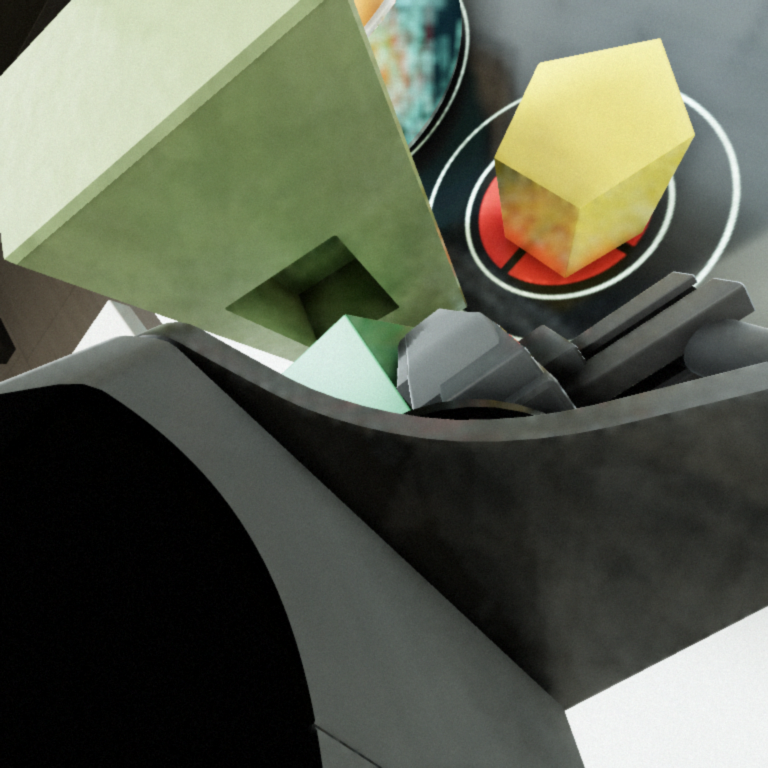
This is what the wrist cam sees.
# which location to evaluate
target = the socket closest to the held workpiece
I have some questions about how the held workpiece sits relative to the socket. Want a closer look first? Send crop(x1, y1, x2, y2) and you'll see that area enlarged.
crop(210, 100, 560, 450)
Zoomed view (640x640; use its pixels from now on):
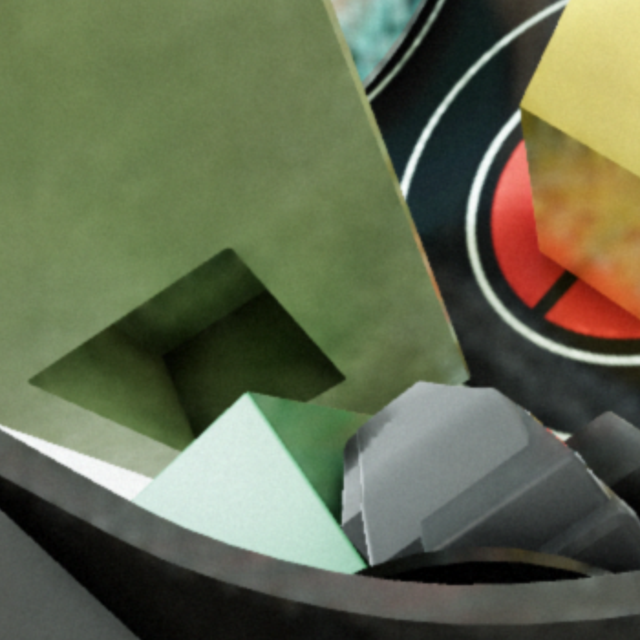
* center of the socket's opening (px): (213, 380)
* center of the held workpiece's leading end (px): (254, 467)
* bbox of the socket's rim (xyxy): [24, 245, 347, 462]
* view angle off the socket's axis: 60°
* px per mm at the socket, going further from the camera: 3.8
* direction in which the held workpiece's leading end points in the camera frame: [-0.55, -0.81, 0.18]
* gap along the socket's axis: 14 mm
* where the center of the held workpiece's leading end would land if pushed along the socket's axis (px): (217, 379)
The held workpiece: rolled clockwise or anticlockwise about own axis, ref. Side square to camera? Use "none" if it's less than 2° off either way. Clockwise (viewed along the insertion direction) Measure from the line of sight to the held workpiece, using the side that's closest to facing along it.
anticlockwise
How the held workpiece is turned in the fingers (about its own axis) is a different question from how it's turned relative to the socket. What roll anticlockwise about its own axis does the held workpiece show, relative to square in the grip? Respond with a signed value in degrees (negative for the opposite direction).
7
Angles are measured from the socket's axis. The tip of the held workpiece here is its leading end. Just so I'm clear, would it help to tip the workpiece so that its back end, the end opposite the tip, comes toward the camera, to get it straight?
Yes
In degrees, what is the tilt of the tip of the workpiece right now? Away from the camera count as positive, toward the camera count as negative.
-5°
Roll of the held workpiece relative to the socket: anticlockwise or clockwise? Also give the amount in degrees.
10° anticlockwise
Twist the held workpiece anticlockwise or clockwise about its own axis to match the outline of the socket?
clockwise
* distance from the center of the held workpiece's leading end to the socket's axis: 1 mm
